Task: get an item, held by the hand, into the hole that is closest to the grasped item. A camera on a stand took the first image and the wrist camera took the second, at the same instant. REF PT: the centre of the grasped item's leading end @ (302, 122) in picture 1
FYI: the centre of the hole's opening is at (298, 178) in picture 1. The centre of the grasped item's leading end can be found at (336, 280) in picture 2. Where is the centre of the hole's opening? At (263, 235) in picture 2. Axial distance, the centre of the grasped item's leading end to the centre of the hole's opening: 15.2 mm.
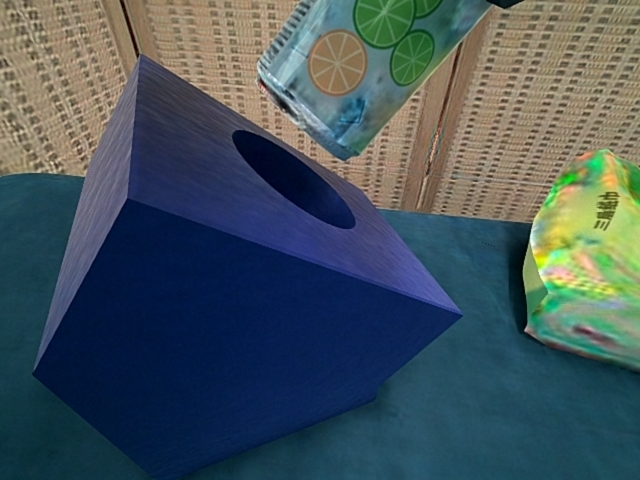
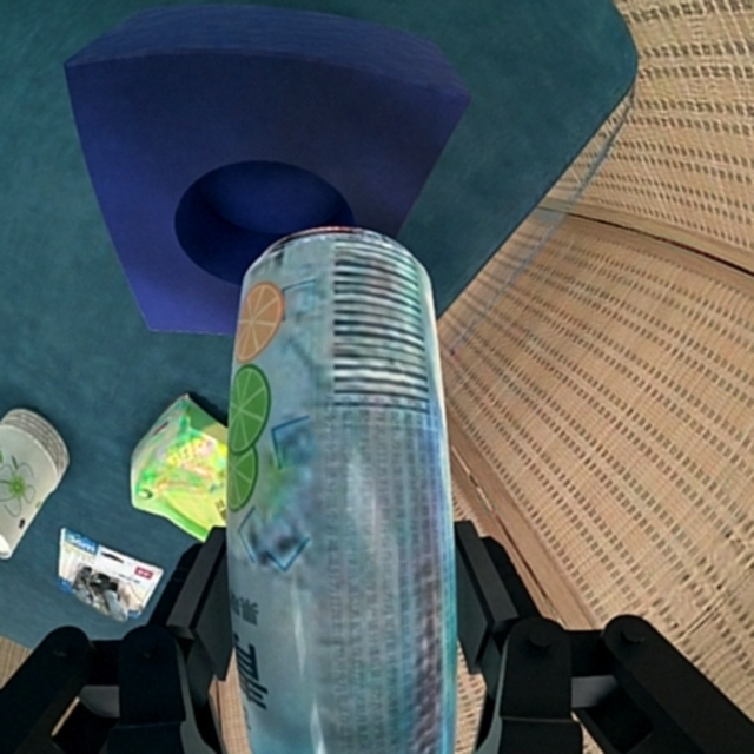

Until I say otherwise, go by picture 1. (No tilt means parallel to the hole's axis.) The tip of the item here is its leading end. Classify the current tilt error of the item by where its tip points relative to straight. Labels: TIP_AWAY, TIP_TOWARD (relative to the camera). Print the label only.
TIP_TOWARD

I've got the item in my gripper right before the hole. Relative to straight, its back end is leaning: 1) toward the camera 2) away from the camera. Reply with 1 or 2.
2
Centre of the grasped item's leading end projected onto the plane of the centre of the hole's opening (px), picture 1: (282, 151)
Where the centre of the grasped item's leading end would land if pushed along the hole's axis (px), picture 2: (336, 243)
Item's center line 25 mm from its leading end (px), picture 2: (336, 356)
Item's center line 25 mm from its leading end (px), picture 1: (341, 73)
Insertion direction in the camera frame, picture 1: [-0.61, 0.71, 0.35]

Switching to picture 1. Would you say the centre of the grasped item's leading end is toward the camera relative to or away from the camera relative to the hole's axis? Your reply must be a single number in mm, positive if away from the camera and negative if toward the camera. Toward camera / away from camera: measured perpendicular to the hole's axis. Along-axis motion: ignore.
20.7

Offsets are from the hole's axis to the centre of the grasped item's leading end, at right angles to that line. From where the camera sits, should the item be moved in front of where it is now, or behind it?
in front
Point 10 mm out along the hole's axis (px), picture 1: (313, 157)
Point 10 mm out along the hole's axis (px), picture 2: (259, 259)

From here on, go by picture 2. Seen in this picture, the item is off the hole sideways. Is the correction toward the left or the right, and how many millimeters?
Toward the left, 23.8 mm

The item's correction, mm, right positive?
-23.8 mm
